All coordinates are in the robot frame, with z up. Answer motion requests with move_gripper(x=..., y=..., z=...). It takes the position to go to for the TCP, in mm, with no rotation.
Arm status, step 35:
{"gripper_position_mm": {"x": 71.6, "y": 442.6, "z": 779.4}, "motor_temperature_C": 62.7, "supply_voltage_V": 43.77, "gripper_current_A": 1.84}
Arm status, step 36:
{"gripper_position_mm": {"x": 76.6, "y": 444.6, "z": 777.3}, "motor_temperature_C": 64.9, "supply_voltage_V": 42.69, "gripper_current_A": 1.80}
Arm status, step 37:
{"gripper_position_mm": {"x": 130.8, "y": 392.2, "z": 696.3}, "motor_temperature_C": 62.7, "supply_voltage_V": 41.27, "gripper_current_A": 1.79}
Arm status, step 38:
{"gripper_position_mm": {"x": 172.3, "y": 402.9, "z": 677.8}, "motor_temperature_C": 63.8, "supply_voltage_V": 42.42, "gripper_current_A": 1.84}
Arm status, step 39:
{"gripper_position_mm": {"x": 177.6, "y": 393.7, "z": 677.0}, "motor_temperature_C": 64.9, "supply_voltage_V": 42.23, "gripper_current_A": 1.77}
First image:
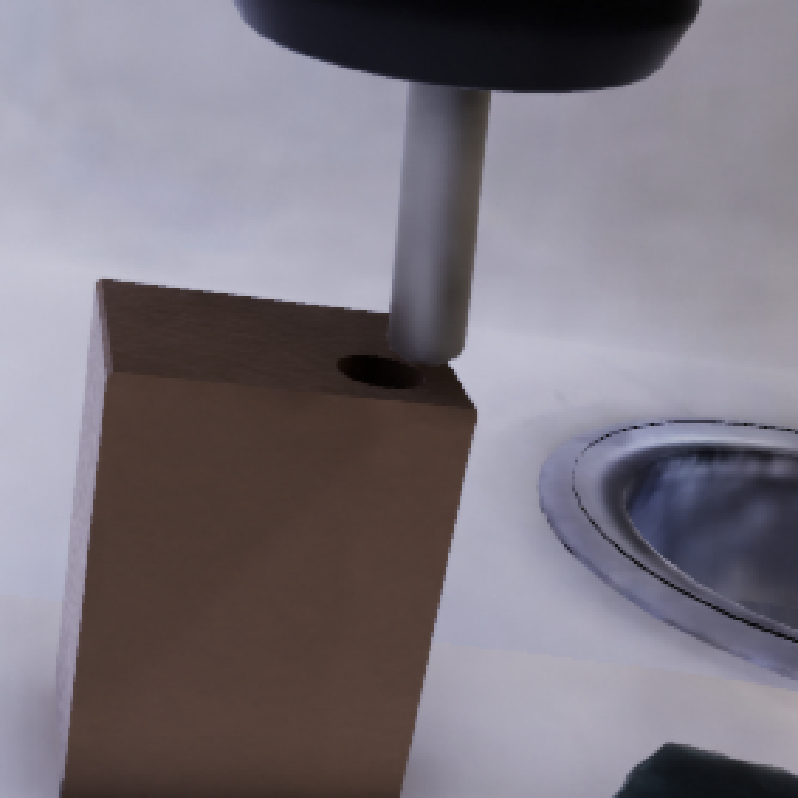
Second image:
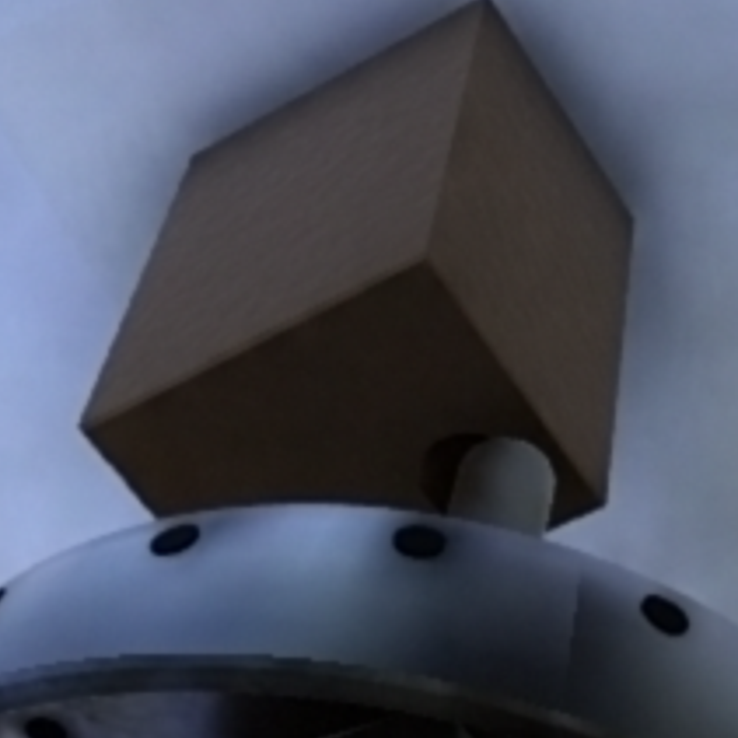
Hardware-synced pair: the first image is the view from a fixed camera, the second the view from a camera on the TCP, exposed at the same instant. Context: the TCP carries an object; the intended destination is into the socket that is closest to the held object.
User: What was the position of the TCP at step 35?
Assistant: {"x": 71.6, "y": 442.6, "z": 779.4}

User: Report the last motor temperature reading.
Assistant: 64.9 C

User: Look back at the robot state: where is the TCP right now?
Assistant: {"x": 177.6, "y": 393.7, "z": 677.0}
